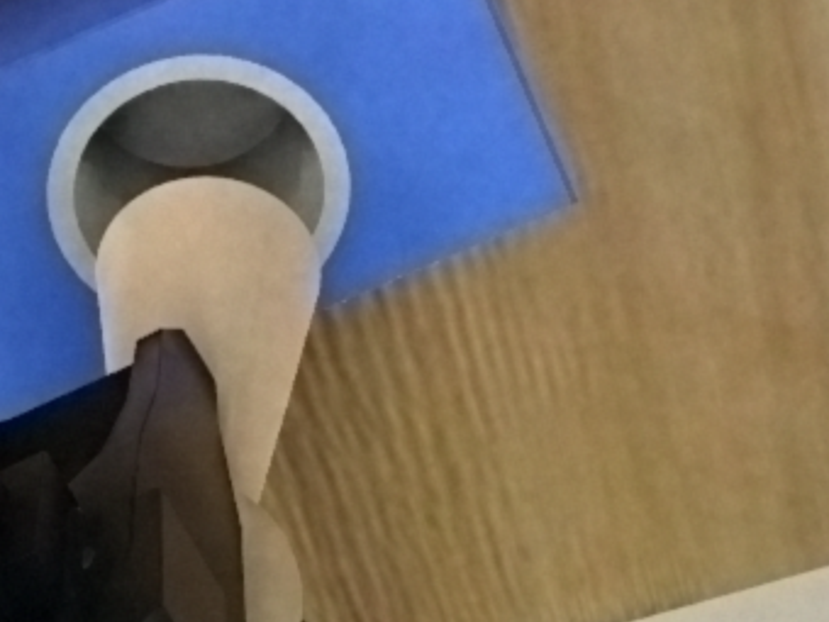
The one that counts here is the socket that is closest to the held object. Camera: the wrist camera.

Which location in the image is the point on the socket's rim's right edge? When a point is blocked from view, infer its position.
(324, 183)
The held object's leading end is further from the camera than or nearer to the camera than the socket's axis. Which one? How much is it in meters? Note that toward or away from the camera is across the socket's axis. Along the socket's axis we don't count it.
further, 0.0004 m
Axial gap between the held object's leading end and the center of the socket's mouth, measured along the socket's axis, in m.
0.0174 m
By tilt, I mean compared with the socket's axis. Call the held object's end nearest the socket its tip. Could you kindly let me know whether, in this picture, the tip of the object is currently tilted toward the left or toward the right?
The tip is tilted toward the right.
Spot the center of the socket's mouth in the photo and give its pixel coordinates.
(199, 194)
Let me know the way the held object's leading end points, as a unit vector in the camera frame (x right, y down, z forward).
[0.00, -0.41, 0.91]
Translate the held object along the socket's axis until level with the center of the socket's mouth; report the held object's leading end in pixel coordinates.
(202, 196)
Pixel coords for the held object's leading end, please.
(208, 271)
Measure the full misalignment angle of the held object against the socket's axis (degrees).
6°
